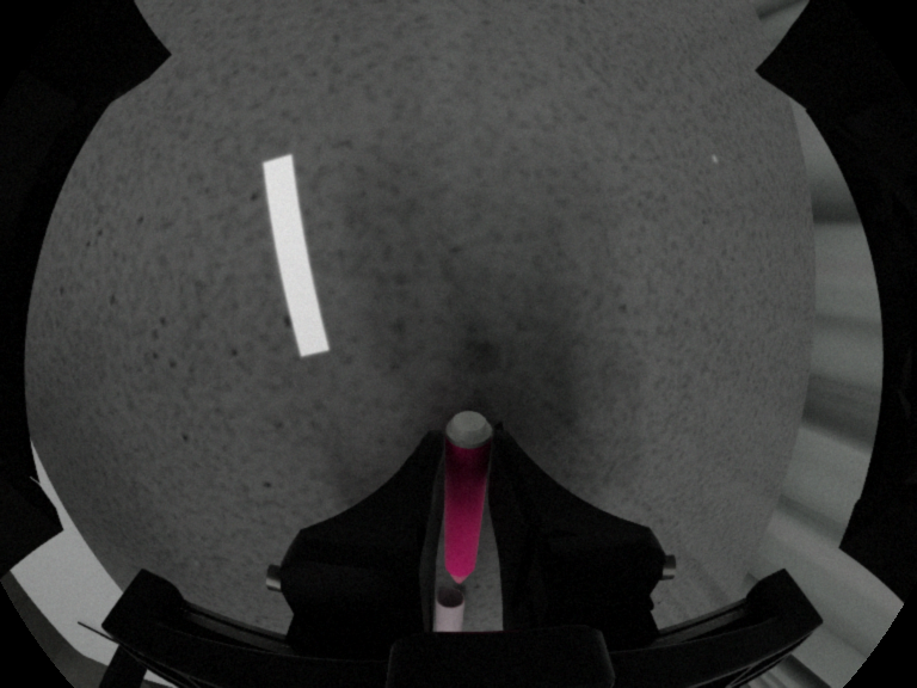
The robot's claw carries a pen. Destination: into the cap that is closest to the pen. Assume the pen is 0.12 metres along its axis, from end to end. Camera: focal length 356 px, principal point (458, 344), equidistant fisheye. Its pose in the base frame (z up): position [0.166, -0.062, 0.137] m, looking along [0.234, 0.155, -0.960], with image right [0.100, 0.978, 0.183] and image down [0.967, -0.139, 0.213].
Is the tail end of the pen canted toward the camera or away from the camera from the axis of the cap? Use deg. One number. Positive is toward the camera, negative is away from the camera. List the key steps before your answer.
If it were straight, the pen would be seen about 40° from end-on
It's seen about 25° from end-on
Its tail end leans 40 - 25 = 15° toward the camera, so its leading end points away from the camera
Answer: 15
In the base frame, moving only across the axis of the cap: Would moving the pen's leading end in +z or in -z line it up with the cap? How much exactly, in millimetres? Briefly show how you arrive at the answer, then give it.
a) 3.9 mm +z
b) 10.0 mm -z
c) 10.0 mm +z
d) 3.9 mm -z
Move right ≈ -4.2 mm, along [0.14, 0.97, 0.21]
Move away from the camera ≈ -4.9 mm, along [0.03, 0.21, -0.98]
z: -4.2 × 0.21 + -4.9 × -0.98 = 3.9 mm
Answer: a
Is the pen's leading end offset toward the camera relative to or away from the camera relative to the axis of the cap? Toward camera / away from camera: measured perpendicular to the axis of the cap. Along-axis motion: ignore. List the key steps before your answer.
Leading end at (458, 581), cap at (450, 597)
Gap along the axis ≈ 10.0 mm
Pushed straight in, it lands at (458, 591)
Its miss has a component of 6.3 px away from the camera
Scale that way ≈ 1.29 px/mm
Offset = 6.3 / 1.29 = 4.9 mm
Answer: away
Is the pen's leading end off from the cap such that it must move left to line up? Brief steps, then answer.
Leading end at (458, 581), cap at (450, 597)
Gap along the axis ≈ 10.0 mm
Pushed straight in, it lands at (458, 591)
Its miss has a component of 7.5 px right
Scale that way ≈ 1.77 px/mm
Offset = 7.5 / 1.77 = 4.2 mm
Answer: yes
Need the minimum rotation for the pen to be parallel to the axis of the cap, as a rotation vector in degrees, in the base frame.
[-2, -14, -3]
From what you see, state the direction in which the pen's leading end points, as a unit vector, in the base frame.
[0.97, -0.08, -0.25]
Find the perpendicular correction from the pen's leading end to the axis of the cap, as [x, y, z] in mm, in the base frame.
[-0.7, -5.1, 3.9]
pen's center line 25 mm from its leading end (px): (460, 561)
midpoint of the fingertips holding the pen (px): (467, 453)
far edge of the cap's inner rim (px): (451, 588)
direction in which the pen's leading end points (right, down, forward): [-0.03, 0.89, 0.45]
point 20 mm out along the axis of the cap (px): (451, 576)
